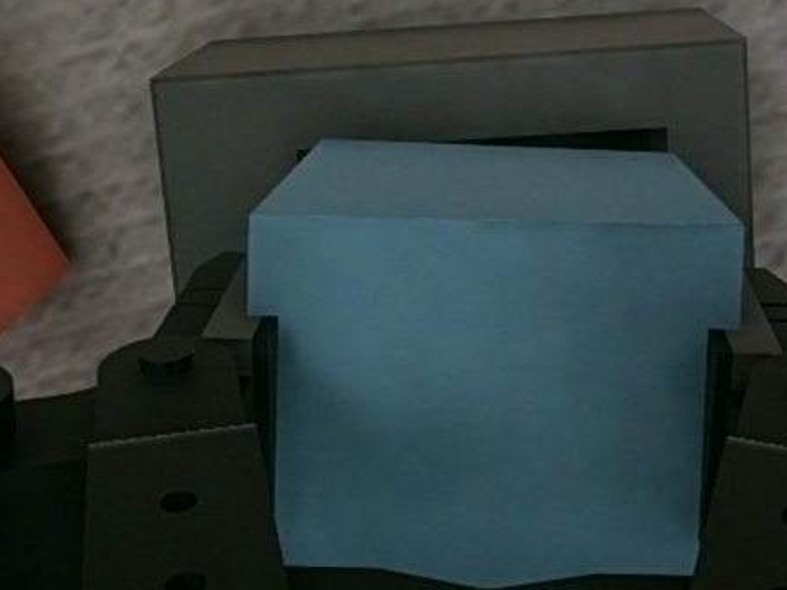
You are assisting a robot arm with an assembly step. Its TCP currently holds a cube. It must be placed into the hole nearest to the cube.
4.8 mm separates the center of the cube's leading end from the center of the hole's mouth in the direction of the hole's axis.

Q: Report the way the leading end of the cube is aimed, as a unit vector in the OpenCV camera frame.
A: [-0.02, -0.08, 1.00]
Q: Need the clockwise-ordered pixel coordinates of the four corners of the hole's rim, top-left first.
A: [295, 150], [667, 124], [683, 473], [329, 499]
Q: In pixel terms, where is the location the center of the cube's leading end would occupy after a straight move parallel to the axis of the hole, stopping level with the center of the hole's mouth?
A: [492, 307]
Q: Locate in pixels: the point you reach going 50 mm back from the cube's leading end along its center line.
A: [489, 455]
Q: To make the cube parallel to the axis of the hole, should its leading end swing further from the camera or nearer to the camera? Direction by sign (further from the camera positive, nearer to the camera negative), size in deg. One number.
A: -5
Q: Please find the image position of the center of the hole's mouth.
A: [494, 315]
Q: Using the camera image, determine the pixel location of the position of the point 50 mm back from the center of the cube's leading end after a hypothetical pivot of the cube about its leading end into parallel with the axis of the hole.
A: [492, 492]
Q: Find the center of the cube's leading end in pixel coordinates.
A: [492, 319]
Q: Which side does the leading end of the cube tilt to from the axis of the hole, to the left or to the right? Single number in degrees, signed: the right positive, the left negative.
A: 0
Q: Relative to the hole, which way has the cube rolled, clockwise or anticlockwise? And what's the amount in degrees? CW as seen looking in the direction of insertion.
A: Clockwise, 6 degrees
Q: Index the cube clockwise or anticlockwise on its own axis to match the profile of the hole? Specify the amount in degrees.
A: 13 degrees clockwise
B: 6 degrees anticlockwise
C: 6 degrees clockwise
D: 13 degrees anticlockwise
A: B
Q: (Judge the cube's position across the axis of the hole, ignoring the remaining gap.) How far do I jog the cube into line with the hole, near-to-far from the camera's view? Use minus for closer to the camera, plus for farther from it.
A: +1.3 mm
